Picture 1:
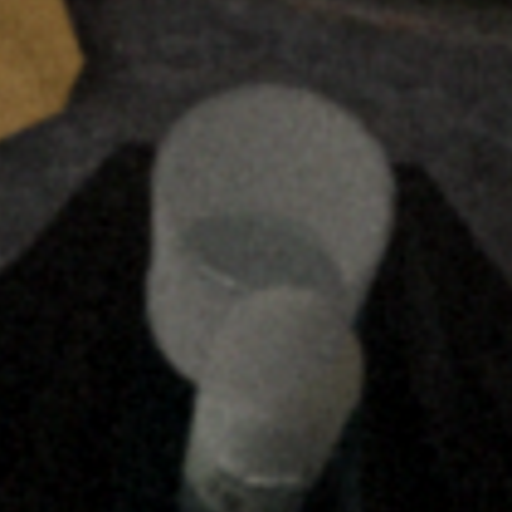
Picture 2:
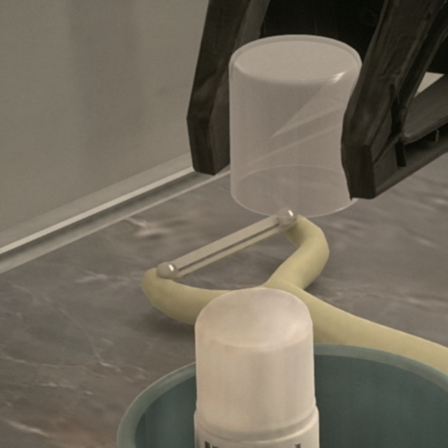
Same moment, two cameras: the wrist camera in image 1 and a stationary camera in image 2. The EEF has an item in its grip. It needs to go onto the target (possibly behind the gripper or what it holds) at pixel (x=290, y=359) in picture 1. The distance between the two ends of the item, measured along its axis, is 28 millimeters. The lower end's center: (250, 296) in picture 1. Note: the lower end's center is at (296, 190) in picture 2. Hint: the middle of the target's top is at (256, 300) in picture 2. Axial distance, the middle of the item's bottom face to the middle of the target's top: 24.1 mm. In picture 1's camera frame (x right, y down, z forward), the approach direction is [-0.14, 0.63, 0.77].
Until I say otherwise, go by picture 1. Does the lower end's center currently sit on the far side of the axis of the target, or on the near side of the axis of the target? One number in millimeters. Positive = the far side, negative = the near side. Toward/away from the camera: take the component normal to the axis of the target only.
-4
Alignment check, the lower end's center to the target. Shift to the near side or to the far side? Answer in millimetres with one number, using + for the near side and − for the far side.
-4
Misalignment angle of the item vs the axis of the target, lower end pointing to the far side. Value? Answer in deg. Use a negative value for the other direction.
1
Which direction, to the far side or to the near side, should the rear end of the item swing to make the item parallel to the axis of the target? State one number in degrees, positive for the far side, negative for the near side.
1
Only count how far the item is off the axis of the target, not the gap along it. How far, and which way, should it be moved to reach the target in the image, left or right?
8 mm right
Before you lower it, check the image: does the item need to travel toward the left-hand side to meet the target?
No
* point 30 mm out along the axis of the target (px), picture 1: (325, 267)
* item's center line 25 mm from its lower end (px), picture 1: (273, 195)
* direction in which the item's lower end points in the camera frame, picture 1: [-0.12, 0.62, 0.77]
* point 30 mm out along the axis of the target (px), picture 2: (251, 161)
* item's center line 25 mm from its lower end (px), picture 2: (295, 71)
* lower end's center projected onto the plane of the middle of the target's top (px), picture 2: (299, 302)
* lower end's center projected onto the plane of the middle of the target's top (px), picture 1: (232, 366)
